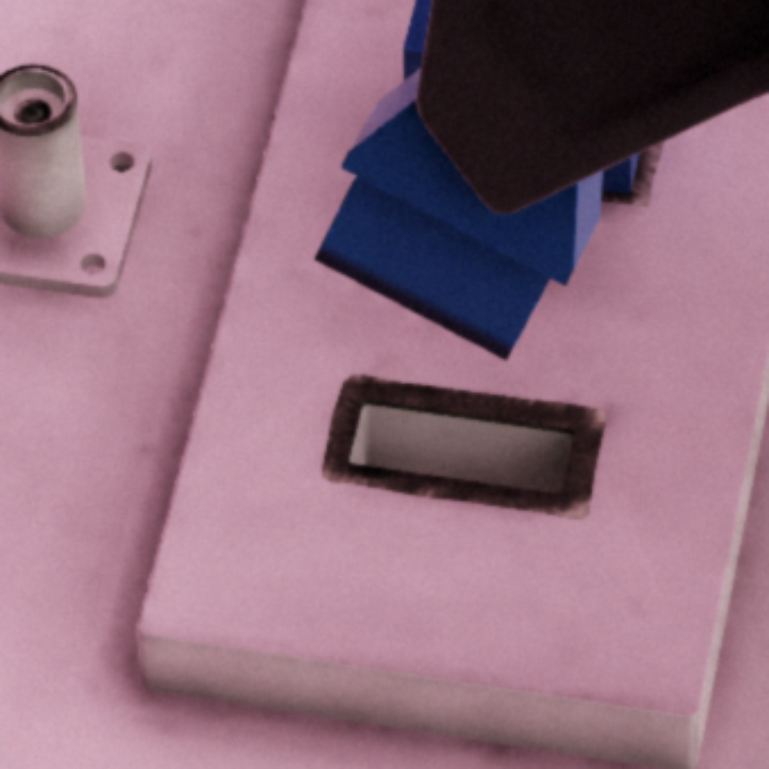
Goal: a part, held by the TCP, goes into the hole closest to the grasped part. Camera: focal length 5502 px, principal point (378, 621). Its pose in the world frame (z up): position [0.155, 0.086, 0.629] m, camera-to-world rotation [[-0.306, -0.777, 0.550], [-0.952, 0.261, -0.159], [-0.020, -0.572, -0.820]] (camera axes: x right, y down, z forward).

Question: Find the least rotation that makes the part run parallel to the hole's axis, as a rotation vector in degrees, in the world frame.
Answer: [-27, -6, 0]

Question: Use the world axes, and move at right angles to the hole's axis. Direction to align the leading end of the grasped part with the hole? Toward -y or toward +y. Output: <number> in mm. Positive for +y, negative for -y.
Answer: -3.4

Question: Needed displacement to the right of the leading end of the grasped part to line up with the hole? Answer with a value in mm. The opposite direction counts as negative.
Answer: 3.3

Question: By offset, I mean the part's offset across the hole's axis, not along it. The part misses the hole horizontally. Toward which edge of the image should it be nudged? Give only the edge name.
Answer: right

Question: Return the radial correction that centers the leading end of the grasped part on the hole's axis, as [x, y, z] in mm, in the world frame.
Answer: [-0.2, -3.4, 0.0]

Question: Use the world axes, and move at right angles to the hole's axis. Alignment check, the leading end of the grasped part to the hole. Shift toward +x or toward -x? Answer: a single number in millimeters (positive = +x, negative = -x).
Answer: -0.2

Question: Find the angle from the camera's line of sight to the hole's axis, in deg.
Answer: 37 deg

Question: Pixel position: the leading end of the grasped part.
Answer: (420, 291)

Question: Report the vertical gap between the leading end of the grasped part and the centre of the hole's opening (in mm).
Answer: 23.2 mm

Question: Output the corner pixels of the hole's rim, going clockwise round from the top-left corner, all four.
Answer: (362, 397), (576, 428), (562, 495), (346, 463)

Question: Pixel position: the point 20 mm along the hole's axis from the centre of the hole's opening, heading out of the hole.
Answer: (459, 306)

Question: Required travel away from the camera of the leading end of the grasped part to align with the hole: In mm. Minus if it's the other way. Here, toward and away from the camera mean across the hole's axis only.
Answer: 0.8

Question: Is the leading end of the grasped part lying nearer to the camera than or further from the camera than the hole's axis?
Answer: Nearer

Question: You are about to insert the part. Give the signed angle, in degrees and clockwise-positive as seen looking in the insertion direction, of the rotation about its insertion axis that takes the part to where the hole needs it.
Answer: -9°

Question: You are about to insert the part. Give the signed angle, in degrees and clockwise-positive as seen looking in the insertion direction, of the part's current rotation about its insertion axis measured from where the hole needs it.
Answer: +9°

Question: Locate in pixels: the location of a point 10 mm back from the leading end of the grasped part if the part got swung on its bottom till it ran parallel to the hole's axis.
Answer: (418, 217)

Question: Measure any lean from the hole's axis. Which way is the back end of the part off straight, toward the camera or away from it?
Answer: Away from the camera, by 14°.

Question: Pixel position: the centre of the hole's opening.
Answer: (461, 446)

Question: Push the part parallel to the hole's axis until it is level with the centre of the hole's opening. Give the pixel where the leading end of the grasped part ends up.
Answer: (424, 453)
